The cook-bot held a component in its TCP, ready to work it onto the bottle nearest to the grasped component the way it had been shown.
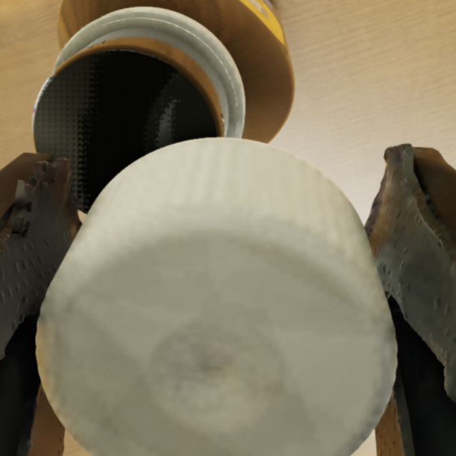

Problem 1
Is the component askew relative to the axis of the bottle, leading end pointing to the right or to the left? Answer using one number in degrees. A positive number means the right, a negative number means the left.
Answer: -1

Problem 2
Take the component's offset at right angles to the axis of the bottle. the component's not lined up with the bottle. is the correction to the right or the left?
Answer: to the left

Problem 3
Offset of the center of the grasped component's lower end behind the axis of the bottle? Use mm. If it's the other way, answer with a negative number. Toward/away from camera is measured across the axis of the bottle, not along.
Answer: +2

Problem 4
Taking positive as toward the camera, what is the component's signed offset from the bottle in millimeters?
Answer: -2 mm

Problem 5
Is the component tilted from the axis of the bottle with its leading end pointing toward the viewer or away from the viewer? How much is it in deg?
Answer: 0 degrees
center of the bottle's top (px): (125, 143)
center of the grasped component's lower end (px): (223, 275)
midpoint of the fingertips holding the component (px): (221, 190)
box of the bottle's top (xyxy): [28, 45, 222, 230]
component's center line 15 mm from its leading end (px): (213, 372)
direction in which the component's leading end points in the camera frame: [0.04, -0.39, 0.92]
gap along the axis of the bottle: 19 mm
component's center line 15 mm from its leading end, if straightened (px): (211, 372)
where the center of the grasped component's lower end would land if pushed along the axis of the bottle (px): (232, 199)
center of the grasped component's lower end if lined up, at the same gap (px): (85, 206)
